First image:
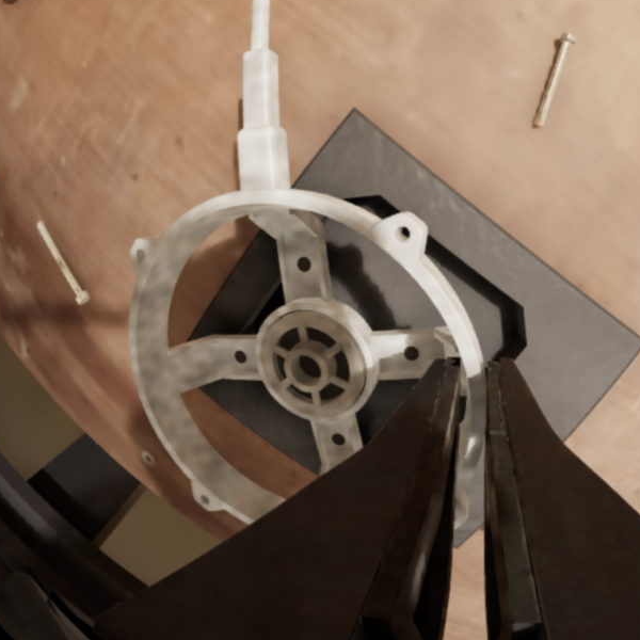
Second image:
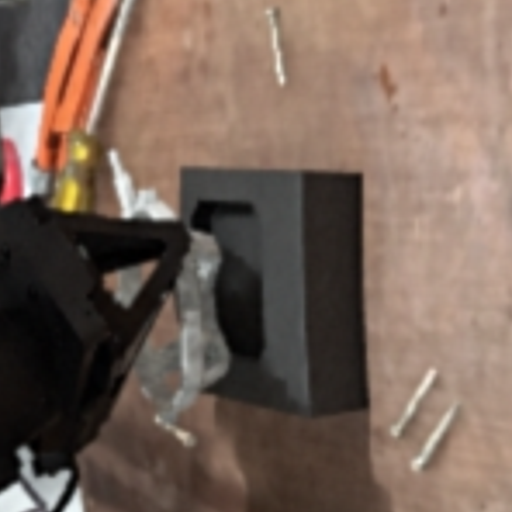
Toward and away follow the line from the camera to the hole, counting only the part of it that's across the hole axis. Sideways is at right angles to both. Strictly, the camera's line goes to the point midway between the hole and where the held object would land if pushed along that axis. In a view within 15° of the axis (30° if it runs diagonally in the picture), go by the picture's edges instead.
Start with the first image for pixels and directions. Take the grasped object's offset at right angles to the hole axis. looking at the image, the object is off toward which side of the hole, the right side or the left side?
the left side
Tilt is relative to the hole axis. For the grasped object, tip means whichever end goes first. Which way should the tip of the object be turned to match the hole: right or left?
Left
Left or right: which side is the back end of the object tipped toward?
Left
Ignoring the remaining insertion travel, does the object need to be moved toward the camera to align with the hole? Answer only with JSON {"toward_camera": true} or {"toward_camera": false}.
{"toward_camera": true}
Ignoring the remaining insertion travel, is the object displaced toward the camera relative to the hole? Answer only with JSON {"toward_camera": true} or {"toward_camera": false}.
{"toward_camera": false}
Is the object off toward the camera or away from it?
away
